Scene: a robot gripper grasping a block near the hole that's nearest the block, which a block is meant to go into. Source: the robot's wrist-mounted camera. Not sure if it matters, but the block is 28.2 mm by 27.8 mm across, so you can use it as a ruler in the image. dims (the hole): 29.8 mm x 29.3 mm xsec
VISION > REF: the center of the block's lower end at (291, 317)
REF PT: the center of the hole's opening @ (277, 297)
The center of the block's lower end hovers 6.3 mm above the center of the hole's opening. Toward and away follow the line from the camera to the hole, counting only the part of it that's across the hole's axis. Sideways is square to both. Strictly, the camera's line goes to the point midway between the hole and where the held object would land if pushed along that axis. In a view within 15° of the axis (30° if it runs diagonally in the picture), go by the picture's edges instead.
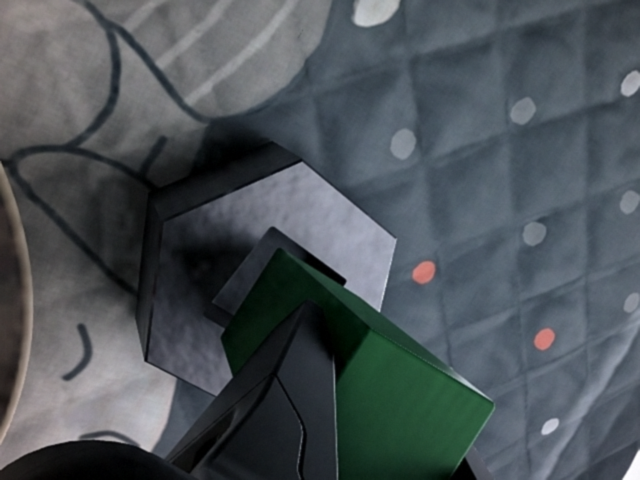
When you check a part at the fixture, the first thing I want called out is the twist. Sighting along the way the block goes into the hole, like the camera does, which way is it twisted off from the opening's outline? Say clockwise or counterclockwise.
counterclockwise
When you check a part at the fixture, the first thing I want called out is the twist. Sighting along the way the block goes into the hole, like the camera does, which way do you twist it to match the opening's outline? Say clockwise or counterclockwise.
clockwise
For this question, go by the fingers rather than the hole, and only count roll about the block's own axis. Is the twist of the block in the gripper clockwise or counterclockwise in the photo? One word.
counterclockwise
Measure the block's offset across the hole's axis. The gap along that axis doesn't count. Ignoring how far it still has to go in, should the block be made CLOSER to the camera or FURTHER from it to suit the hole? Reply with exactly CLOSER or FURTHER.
CLOSER
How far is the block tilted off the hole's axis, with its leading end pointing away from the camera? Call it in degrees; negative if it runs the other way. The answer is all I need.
+11.7
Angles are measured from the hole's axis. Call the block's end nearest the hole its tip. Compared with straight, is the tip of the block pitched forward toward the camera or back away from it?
The tip is pitched back away from the camera.
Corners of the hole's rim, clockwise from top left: (271, 224), (348, 280), (283, 362), (201, 315)
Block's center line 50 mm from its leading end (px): (351, 396)
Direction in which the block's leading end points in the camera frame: [-0.26, -0.17, 0.95]
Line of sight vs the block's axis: 21.3°
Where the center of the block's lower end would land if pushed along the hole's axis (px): (284, 307)
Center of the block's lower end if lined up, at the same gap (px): (285, 307)
